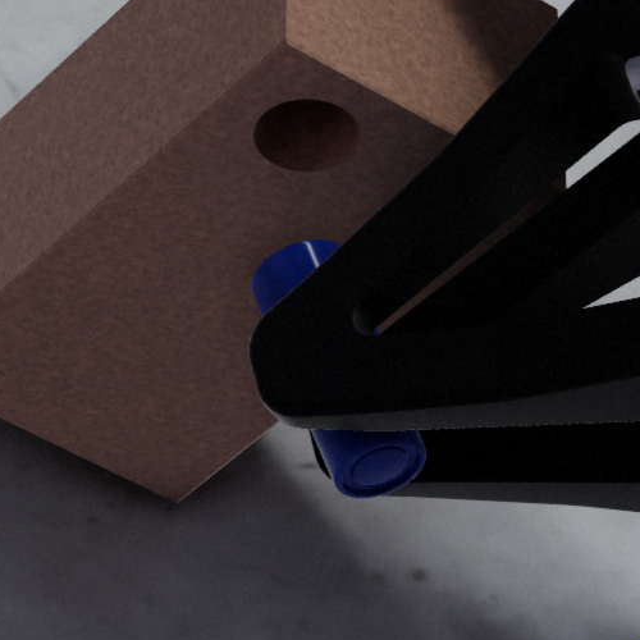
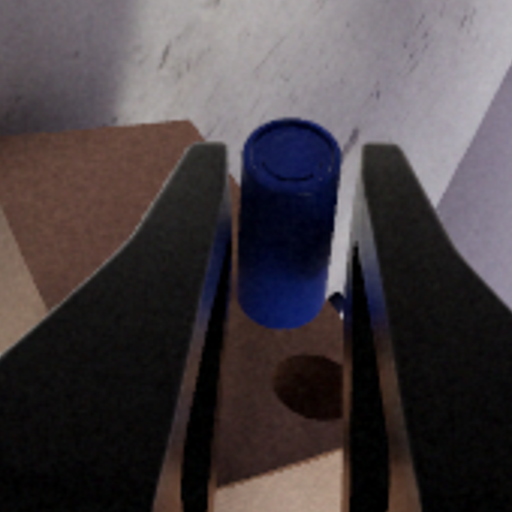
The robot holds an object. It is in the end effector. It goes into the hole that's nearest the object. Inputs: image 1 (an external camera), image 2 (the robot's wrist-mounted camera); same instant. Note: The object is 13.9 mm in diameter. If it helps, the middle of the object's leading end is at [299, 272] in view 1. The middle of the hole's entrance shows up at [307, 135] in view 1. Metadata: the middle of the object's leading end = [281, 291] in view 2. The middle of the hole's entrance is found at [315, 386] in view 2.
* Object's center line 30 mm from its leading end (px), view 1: [371, 445]
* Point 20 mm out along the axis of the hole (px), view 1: [306, 246]
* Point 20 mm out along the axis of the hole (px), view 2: [349, 301]
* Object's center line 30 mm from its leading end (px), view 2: [290, 173]
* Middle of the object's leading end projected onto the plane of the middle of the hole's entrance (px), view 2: [259, 356]
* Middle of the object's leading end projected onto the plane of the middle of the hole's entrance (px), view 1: [299, 187]
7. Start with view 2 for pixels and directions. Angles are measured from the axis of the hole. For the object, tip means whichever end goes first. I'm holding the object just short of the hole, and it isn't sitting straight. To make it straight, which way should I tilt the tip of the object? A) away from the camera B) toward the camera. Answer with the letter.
B
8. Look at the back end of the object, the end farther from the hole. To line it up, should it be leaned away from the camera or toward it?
Away
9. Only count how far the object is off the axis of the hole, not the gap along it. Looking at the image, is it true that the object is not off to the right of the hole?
Yes
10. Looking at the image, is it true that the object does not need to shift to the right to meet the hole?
No
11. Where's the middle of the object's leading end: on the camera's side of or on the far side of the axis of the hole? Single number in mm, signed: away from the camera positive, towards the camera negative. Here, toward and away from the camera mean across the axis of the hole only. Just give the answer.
2.3
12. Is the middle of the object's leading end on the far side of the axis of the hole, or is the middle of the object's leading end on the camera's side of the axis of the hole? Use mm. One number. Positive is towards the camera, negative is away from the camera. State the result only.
-2.3
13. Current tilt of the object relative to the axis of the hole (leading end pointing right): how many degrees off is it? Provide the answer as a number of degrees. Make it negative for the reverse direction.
6
